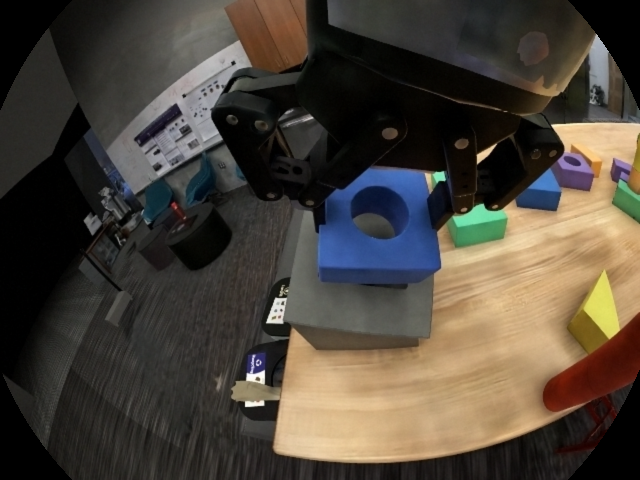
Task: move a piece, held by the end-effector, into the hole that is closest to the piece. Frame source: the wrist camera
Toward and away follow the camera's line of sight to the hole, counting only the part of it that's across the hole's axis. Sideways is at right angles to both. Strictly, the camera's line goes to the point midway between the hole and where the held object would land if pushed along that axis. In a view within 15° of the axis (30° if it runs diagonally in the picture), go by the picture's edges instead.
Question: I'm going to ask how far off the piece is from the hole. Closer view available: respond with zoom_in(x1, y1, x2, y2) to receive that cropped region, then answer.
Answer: zoom_in(280, 160, 450, 330)
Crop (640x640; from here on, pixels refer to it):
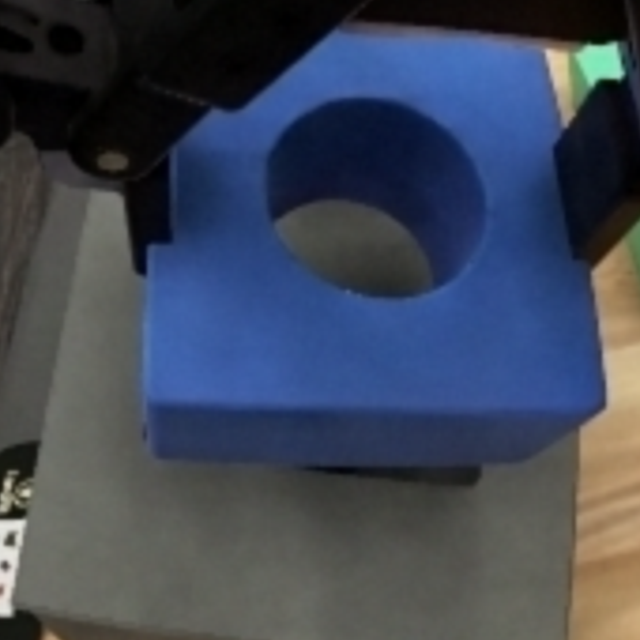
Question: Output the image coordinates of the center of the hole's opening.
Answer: (330, 308)
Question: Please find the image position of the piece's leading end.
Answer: (340, 284)
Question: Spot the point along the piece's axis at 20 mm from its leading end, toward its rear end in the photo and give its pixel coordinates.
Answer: (358, 240)
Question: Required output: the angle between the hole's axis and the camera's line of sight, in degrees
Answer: 23
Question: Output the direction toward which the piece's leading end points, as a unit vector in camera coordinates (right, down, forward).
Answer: [0.03, 0.39, 0.92]
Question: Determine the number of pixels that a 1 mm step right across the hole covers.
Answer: 4.3
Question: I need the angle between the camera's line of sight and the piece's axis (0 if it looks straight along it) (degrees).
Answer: 26
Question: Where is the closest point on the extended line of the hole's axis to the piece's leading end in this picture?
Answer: (349, 264)
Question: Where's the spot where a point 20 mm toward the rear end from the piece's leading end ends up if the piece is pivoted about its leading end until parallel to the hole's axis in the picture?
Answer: (358, 243)
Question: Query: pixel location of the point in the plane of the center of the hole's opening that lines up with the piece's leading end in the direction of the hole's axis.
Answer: (322, 326)
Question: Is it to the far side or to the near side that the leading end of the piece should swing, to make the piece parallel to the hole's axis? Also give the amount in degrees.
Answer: 2 degrees to the far side
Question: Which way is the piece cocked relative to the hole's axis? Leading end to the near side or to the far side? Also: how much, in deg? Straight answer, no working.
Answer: 2 degrees to the near side
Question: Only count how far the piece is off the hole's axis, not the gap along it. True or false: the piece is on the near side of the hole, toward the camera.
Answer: True
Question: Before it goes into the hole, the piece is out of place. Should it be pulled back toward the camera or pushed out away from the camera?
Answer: Pushed out
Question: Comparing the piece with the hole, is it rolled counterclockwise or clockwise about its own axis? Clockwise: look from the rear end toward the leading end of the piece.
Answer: counterclockwise
